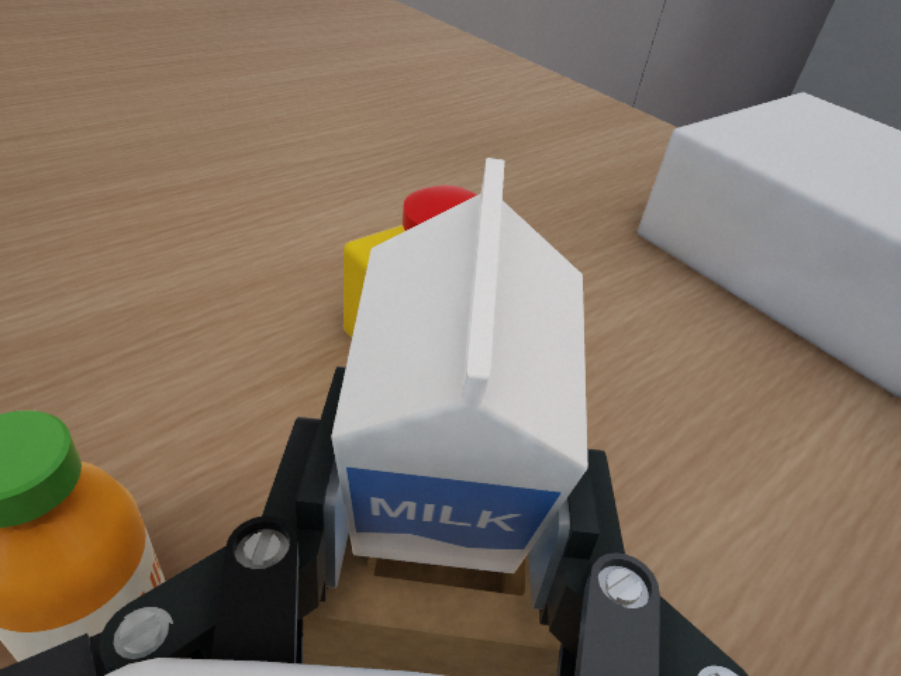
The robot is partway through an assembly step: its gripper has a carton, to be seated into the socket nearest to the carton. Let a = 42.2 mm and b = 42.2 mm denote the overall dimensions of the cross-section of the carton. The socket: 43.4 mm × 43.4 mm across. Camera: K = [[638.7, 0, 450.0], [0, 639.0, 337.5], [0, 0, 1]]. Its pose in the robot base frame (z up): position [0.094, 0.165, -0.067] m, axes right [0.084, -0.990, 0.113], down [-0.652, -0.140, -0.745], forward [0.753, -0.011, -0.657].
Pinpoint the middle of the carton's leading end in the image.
[441, 486]
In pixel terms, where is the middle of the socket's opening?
[451, 515]
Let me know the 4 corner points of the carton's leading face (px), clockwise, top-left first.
[377, 409], [520, 426], [515, 574], [352, 555]
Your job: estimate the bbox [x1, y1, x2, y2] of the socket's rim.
[365, 447, 525, 596]
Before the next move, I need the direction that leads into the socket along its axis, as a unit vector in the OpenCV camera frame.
[-0.11, 0.75, 0.66]
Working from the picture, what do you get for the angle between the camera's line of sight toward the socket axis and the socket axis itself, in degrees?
34
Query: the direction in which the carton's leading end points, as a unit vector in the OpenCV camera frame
[-0.08, 0.54, 0.84]
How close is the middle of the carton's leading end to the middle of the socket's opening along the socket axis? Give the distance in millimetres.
17 mm
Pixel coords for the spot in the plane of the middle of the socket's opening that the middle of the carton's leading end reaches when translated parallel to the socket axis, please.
[435, 521]
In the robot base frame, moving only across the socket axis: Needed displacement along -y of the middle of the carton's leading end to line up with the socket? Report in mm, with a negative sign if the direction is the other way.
4
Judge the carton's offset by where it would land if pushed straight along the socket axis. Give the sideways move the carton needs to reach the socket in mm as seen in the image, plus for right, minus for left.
+4 mm
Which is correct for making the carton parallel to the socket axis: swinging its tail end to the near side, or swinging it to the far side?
Far side
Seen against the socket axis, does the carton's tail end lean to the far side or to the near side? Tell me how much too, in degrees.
16° to the near side
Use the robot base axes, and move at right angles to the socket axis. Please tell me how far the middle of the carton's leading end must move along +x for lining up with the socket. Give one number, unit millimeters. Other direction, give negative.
3
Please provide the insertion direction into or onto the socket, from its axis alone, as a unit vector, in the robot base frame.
[0.00, 0.00, -1.00]
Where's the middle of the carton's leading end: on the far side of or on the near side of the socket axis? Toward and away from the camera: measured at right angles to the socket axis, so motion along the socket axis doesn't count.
Near side
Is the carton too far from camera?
No
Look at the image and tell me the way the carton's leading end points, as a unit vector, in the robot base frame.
[0.27, -0.01, -0.96]
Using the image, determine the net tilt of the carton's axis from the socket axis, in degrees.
16
